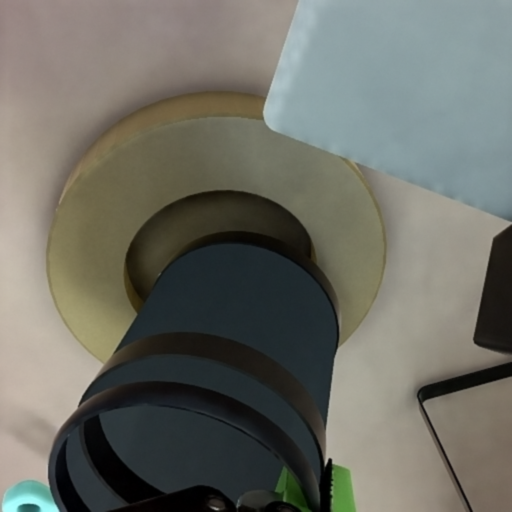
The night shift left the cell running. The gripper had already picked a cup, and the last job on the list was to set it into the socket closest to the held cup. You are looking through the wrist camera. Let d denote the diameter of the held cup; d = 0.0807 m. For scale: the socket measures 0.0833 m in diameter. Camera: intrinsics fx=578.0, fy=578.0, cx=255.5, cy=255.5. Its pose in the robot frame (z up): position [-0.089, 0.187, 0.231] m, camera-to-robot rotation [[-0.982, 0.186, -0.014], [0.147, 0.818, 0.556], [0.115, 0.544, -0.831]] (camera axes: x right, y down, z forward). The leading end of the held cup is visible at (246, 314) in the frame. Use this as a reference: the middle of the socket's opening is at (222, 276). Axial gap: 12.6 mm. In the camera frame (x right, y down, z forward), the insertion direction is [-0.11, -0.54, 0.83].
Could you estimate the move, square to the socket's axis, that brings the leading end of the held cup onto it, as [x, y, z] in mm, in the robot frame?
[7.2, -12.9, 0.0]
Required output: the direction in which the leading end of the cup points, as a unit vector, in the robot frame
[-0.28, 0.12, -0.95]
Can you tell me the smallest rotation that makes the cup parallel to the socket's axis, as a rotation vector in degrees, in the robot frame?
[-7, -16, 0]
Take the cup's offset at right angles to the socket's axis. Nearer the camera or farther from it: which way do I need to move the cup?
Nearer the camera.
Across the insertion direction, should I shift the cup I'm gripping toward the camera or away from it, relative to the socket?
I should shift it toward the camera.
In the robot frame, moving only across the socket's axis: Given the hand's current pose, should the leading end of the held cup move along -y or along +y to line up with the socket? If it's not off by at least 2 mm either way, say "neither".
-y
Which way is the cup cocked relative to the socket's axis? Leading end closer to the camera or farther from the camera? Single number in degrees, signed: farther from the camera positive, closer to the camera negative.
6
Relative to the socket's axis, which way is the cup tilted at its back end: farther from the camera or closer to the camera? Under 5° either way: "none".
closer
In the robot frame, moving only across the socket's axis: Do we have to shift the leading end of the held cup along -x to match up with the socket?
no
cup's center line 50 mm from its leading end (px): (218, 393)
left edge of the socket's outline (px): (125, 290)
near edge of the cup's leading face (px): (238, 229)
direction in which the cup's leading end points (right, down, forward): [0.18, -0.47, 0.86]
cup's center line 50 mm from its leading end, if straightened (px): (260, 403)
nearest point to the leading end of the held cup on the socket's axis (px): (224, 294)
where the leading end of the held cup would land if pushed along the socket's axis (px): (243, 297)
